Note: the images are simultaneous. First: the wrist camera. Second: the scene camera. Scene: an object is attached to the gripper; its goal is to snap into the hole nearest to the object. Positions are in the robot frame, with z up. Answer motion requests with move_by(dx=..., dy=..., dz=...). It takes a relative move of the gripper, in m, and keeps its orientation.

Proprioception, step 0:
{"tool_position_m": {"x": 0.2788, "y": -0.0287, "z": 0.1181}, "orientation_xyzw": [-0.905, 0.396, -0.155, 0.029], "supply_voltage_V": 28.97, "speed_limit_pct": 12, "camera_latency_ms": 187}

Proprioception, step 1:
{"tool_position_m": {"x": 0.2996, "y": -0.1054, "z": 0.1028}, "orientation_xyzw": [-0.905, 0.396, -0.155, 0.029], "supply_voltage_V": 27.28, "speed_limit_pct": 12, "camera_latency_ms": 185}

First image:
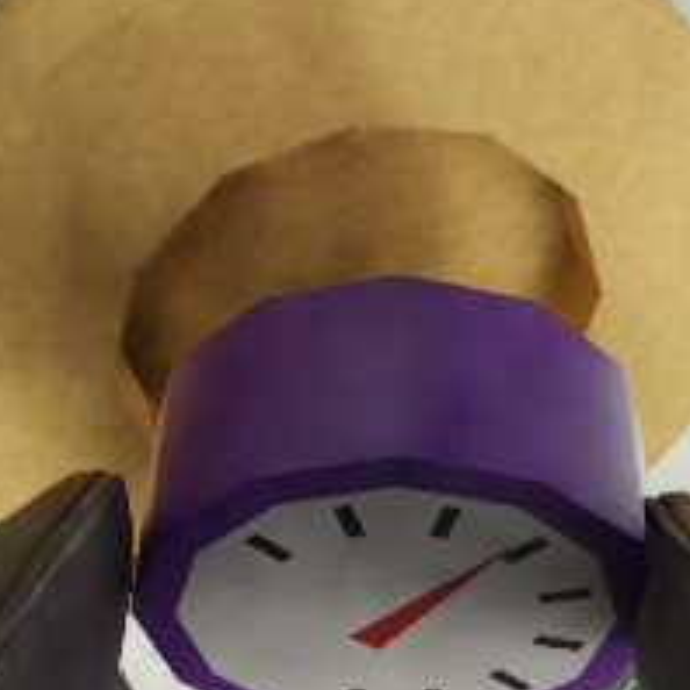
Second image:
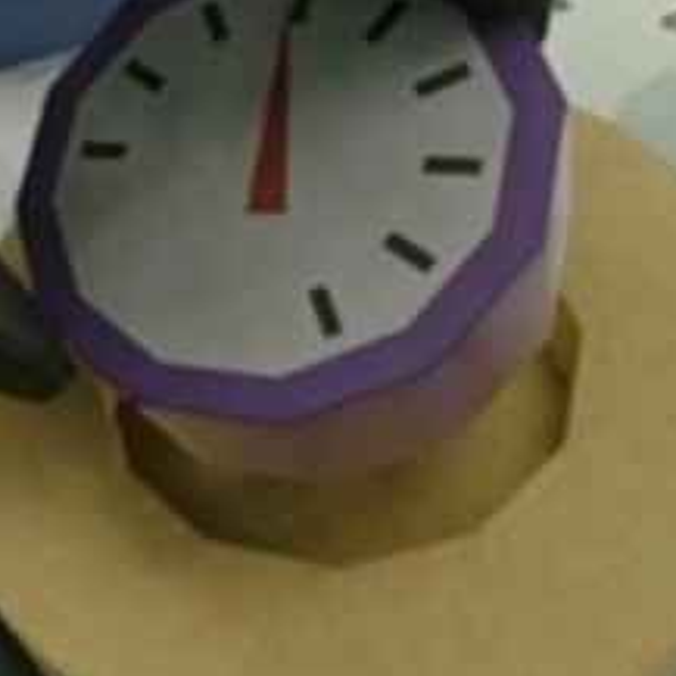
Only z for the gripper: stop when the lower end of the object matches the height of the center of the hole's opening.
move_by(dx=0.0000, dy=0.0000, dz=-0.0166)
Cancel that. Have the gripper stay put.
move_by(dx=0.0000, dy=0.0000, dz=0.0000)
